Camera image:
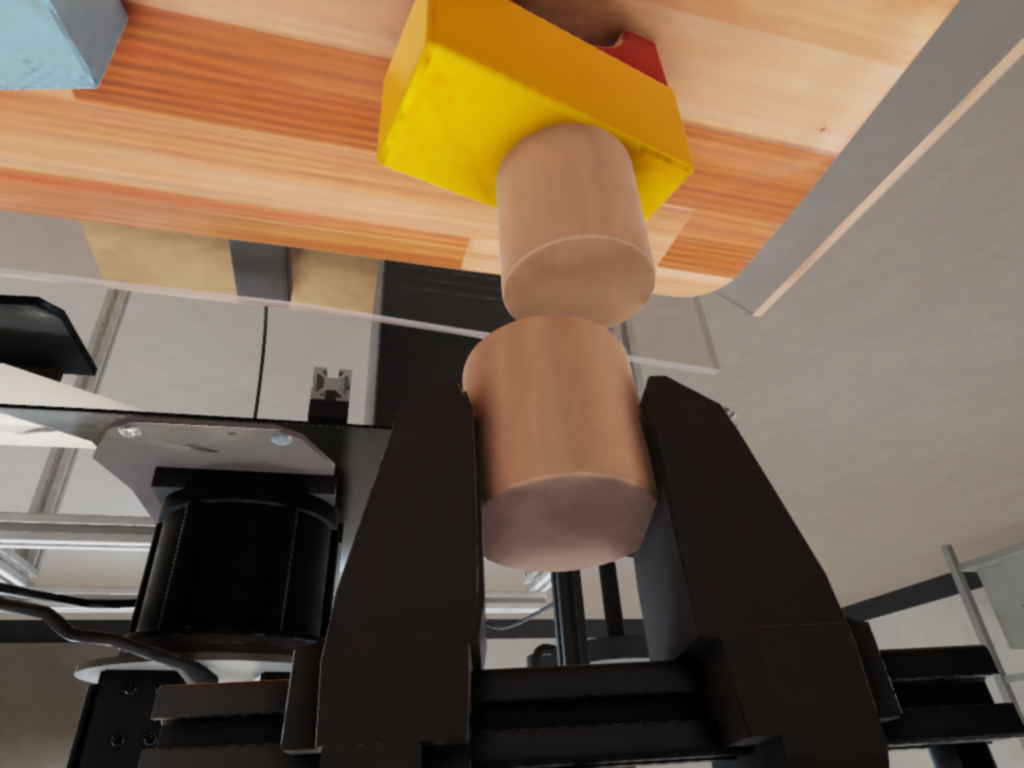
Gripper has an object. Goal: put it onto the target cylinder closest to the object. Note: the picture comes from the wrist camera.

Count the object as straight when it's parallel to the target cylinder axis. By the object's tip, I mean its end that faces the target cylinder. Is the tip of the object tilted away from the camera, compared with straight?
Yes
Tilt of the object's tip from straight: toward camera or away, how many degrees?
Away, 10°
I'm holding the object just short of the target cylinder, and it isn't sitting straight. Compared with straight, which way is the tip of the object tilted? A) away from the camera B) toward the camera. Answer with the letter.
A
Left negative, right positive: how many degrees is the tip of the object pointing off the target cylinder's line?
-2°
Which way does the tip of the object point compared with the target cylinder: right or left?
Left
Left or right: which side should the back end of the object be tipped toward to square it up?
Left
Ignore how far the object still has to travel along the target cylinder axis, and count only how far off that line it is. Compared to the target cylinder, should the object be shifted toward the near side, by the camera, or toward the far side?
Toward the near side, 2 mm.
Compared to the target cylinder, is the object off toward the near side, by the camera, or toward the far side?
Toward the far side, 2 mm.
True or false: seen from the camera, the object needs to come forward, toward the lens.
True
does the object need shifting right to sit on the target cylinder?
yes
